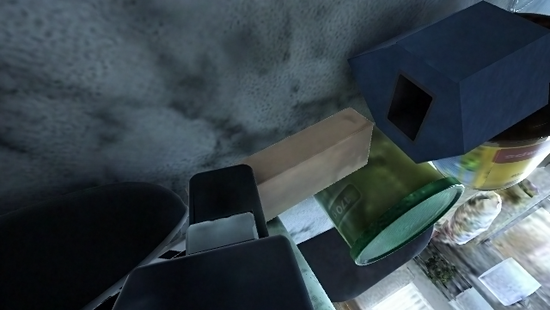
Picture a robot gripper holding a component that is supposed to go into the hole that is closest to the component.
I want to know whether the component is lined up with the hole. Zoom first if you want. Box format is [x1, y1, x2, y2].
[190, 0, 470, 280]
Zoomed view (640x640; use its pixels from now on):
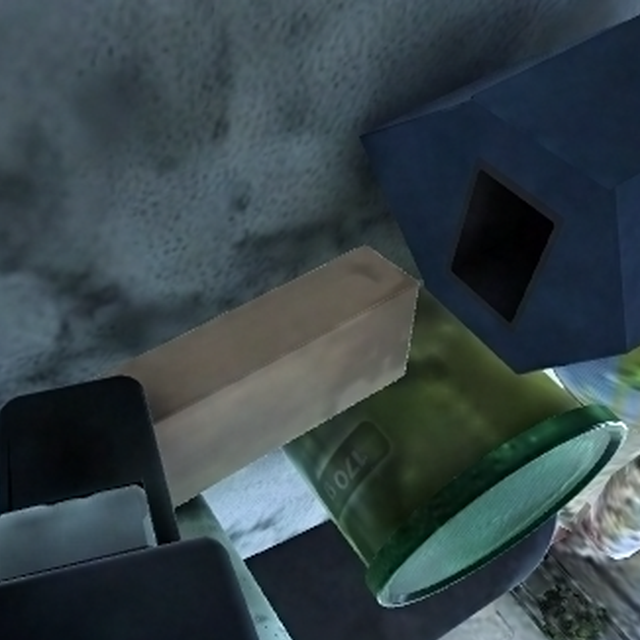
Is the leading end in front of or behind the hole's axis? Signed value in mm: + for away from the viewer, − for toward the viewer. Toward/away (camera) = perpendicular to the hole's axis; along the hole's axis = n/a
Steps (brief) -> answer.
Leading end at (386,311), hole at (496,250)
Gap along the axis ≈ 23.3 mm
Pushed straight in, it lands at (480,260)
Its miss has a component of 18.4 px away from the viewer
Scale that way ≈ 3.27 px/mm
Offset = 18.4 / 3.27 = 5.6 mm
Final answer: +5.6
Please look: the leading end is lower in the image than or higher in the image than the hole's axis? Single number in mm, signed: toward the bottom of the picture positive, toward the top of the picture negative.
+0.3
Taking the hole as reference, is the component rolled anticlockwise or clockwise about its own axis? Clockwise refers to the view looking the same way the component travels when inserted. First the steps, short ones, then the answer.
Across its leading end, its midline runs from (361,292) to (413,332)
Matched to the hole, that would run from (361,288) to (412,335)
So it's rolled about 8° anticlockwise
Final answer: anticlockwise
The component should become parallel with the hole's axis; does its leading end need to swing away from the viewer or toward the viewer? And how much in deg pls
toward, 5 deg
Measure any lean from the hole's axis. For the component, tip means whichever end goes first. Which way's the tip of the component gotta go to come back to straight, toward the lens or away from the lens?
Toward
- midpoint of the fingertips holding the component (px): (90,464)
